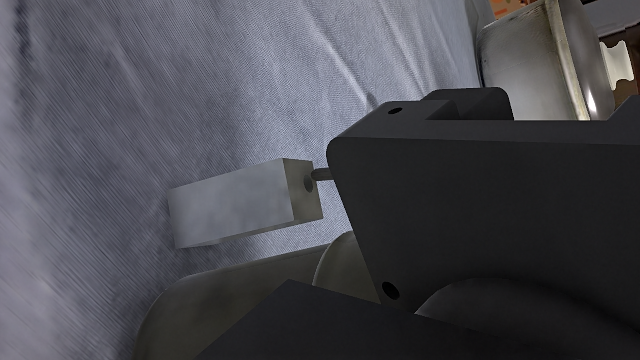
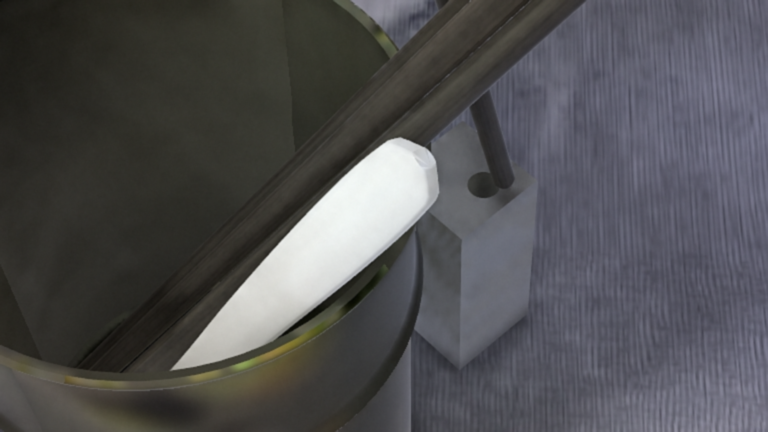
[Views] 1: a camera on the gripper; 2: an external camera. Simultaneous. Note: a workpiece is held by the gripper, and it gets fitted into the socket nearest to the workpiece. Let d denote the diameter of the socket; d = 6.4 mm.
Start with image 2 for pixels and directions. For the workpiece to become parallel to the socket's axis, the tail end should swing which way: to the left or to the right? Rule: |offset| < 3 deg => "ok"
Right
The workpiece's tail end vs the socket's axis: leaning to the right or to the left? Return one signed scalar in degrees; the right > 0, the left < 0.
-12
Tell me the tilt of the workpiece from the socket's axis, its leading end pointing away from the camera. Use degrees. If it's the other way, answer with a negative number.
+1
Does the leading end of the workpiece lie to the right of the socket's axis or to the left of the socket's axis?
Right
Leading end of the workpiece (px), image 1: (313, 175)
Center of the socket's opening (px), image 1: (308, 183)
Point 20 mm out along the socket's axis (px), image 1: (360, 170)
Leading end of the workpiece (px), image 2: (505, 182)
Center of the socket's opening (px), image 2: (483, 185)
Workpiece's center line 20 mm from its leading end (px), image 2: (486, 121)
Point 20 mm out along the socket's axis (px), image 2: (485, 121)
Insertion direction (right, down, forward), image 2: [0.03, 0.58, 0.81]
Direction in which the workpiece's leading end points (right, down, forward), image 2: [0.23, 0.56, 0.79]
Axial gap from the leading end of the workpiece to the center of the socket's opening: 0.001 m
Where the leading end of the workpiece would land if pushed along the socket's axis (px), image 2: (504, 186)
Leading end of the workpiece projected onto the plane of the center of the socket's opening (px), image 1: (310, 175)
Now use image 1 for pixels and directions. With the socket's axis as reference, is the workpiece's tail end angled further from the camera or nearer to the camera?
Nearer
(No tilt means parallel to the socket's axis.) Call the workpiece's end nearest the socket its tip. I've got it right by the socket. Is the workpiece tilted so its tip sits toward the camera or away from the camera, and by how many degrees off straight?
Tip away from the camera, 9°
